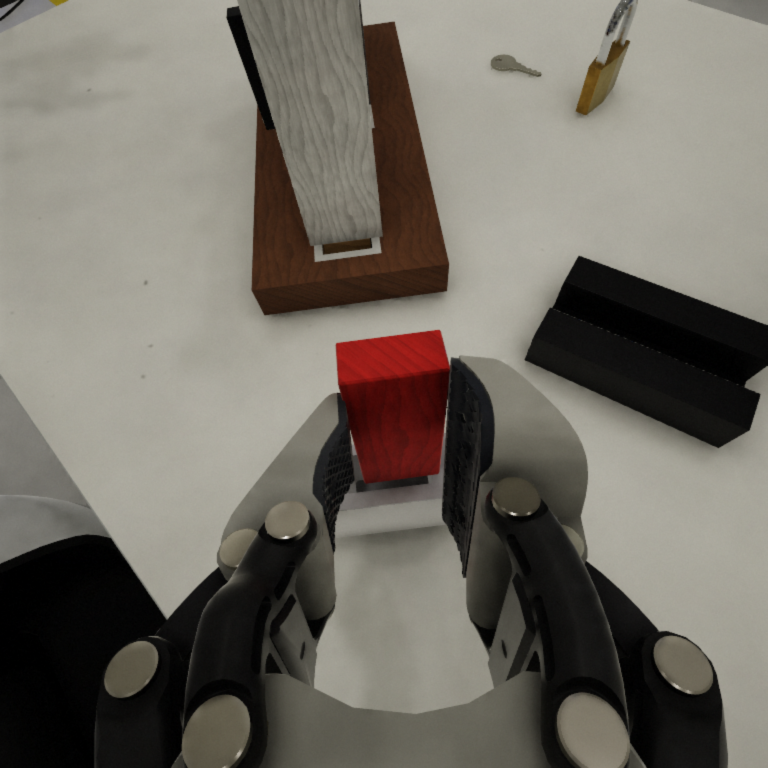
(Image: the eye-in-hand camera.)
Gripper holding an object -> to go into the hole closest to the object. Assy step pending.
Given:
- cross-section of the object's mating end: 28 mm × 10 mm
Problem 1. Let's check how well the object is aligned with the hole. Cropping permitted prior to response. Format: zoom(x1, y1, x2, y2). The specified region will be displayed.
zoom(260, 350, 480, 570)
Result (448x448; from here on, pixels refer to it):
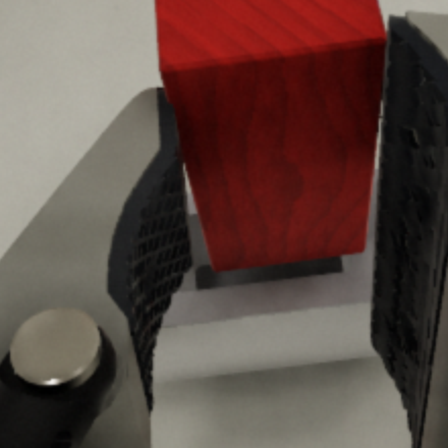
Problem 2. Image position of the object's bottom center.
[287, 251]
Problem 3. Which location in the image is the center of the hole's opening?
[260, 243]
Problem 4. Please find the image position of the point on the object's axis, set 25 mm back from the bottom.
[281, 182]
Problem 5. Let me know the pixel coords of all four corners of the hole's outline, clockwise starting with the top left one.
[170, 217], [341, 195], [353, 270], [176, 293]
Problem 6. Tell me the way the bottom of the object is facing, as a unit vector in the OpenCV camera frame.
[0.07, 0.60, 0.80]
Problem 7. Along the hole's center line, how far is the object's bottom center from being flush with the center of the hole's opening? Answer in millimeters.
0.9 mm
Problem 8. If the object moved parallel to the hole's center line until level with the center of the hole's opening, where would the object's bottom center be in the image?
[287, 252]
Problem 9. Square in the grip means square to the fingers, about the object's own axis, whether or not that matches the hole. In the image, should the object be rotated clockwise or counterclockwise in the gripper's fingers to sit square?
clockwise
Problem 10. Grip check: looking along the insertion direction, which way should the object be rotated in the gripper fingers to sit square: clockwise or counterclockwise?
Clockwise
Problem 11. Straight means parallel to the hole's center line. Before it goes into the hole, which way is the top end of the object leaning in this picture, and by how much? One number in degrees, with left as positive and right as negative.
-2°
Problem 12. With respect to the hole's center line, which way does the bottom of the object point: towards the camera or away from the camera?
towards
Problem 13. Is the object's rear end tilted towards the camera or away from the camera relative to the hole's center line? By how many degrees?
10° away
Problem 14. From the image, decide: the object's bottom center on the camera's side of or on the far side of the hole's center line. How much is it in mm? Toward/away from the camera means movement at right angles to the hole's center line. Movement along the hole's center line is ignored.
2.7 mm to the camera's side
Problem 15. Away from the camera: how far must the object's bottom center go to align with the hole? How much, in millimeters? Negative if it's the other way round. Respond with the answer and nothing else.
2.7
